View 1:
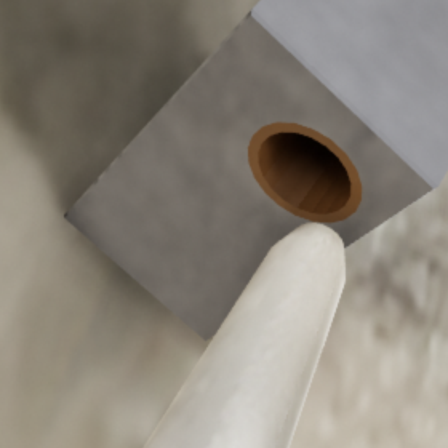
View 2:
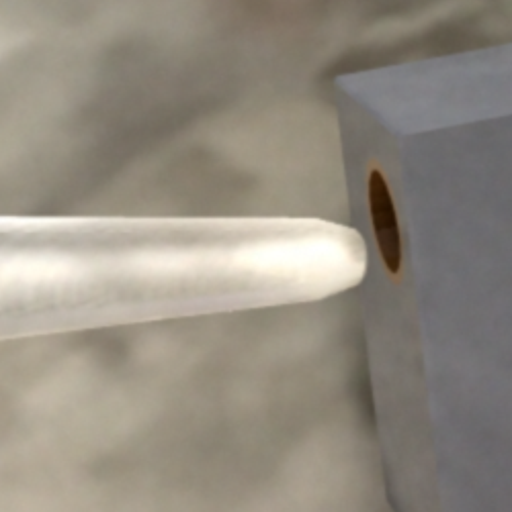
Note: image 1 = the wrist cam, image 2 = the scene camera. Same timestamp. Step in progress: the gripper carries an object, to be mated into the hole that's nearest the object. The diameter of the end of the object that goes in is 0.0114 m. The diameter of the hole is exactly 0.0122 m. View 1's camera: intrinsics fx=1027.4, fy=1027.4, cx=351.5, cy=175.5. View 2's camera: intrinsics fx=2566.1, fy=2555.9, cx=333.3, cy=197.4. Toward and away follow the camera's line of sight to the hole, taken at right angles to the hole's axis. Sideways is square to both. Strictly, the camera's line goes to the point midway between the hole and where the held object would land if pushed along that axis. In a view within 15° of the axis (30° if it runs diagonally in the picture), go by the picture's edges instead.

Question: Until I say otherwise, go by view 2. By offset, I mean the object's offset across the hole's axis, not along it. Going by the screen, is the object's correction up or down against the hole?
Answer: The correction is up on the screen.
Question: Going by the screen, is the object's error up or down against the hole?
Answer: The error is down on the screen.
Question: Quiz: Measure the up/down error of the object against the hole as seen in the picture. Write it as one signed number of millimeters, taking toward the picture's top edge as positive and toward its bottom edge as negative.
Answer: -3 mm
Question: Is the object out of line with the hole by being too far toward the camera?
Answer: Yes
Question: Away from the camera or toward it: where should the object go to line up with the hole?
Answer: Away from it
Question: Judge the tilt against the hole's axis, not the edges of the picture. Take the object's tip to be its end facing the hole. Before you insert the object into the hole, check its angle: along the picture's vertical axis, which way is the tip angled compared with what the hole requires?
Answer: Down
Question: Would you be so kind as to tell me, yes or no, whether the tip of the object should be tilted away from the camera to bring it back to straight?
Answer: No
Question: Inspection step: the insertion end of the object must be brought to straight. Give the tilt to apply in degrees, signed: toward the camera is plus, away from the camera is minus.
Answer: 6°
